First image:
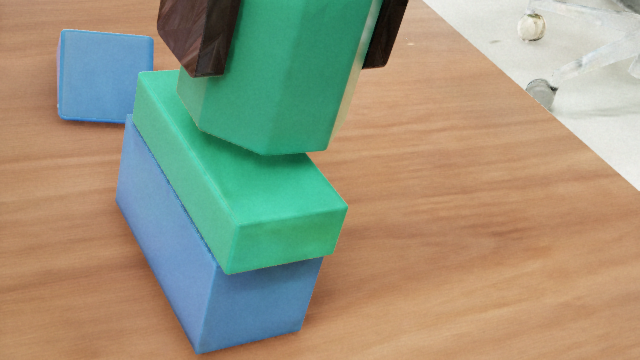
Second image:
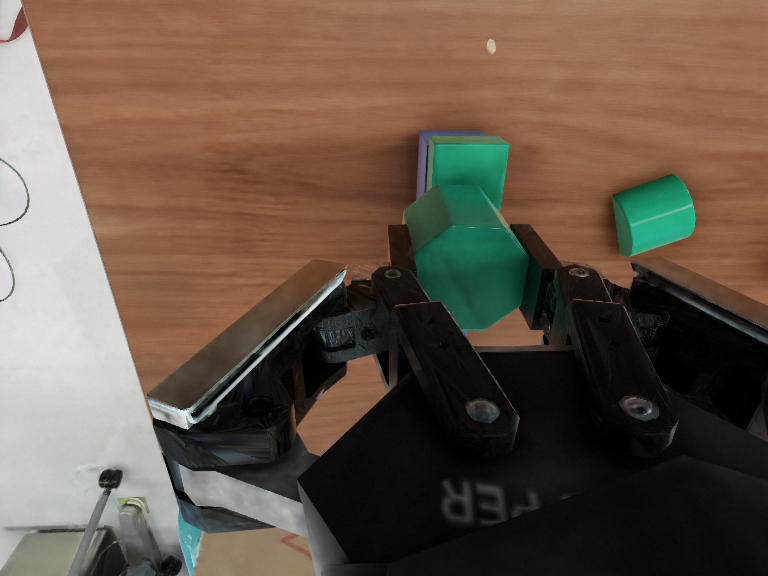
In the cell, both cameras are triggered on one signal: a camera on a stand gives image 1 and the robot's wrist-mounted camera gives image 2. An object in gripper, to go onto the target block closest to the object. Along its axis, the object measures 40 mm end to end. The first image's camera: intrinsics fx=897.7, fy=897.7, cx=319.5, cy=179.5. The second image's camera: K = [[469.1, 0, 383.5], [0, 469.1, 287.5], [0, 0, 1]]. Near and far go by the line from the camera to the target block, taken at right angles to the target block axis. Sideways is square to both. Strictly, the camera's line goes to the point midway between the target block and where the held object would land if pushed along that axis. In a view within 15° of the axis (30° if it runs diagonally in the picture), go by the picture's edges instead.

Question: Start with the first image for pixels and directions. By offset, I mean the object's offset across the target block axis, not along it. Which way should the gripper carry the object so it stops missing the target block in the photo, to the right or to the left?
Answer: It should carry it to the left.
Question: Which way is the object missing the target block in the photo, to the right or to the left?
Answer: It's missing it to the right.
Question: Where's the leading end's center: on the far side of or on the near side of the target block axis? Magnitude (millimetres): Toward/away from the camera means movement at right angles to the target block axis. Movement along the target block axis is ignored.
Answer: Far side, 5.6 mm
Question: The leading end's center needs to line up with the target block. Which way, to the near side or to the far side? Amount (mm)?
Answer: Near side, 5.6 mm
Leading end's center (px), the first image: (261, 107)
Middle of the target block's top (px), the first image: (238, 134)
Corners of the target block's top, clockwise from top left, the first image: (136, 70), (238, 64), (351, 206), (237, 225)
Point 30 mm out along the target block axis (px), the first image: (263, 22)
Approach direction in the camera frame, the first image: [-0.24, 0.79, 0.57]
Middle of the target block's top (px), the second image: (464, 220)
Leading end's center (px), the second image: (450, 231)
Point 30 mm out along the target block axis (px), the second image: (480, 253)
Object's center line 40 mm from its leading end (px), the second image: (468, 281)
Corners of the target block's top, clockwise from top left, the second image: (434, 143), (510, 143), (489, 286), (424, 287)
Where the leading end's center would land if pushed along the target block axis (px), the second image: (448, 226)
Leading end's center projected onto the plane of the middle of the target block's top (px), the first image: (257, 126)
